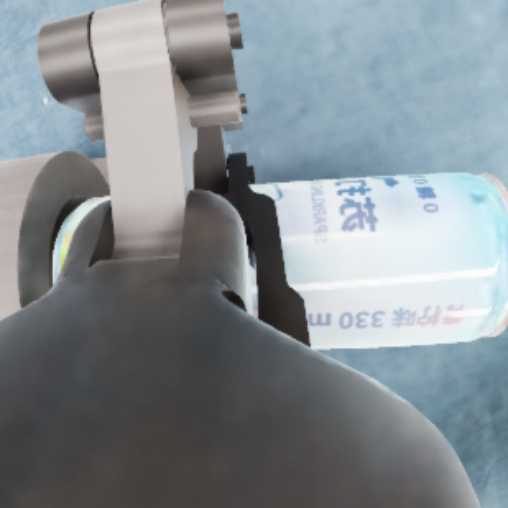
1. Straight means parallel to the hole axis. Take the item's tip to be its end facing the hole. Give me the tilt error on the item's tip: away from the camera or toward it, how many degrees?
Away from the camera, 4°

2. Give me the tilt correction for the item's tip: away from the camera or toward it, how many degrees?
Toward the camera, 4°

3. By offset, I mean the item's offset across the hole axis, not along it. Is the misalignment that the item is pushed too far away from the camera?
No

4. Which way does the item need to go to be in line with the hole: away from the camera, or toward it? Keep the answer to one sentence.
It needs to go away from the camera.
